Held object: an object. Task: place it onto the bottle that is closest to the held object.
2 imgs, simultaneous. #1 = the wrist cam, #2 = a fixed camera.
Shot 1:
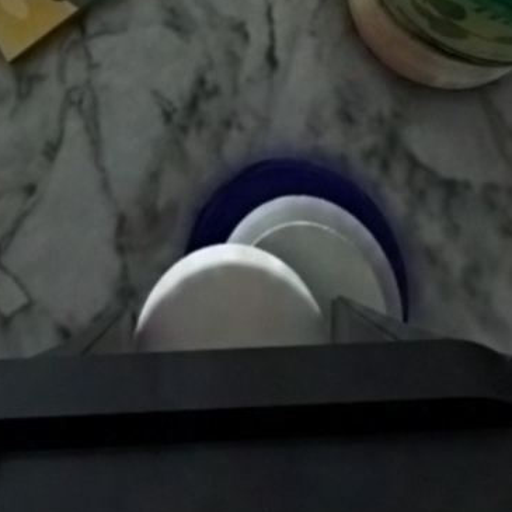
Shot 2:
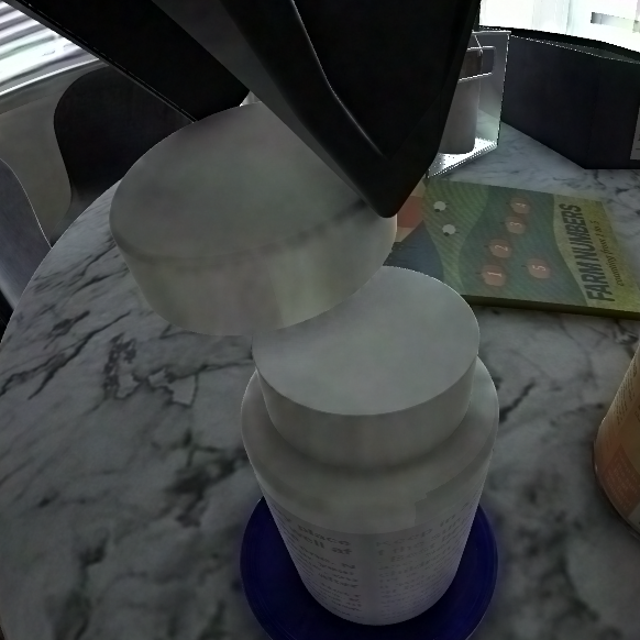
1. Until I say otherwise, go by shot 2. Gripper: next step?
Swing the object's tail end 4 degrees right and 11 degrees away from the camera, pivoting on its leading end. Shift the object 15.8 mm right and 11.6 mm toward the camera. Then push it straight on.
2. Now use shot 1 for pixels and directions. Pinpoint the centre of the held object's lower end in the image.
[231, 359]
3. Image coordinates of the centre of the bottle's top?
[307, 315]
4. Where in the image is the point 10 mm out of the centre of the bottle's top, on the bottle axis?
[309, 323]
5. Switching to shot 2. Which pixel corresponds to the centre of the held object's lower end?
[263, 232]
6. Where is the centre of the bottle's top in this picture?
[365, 326]
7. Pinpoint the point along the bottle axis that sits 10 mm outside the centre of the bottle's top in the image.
[363, 279]
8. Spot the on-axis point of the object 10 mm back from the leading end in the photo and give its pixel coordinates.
[251, 185]
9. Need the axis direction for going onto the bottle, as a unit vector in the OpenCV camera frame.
[-0.02, 0.73, 0.69]
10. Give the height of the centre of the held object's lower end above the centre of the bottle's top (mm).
14.6 mm
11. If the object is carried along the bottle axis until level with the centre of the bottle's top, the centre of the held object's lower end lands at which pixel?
[275, 299]
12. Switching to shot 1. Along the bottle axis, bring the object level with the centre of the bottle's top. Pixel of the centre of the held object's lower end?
[235, 345]
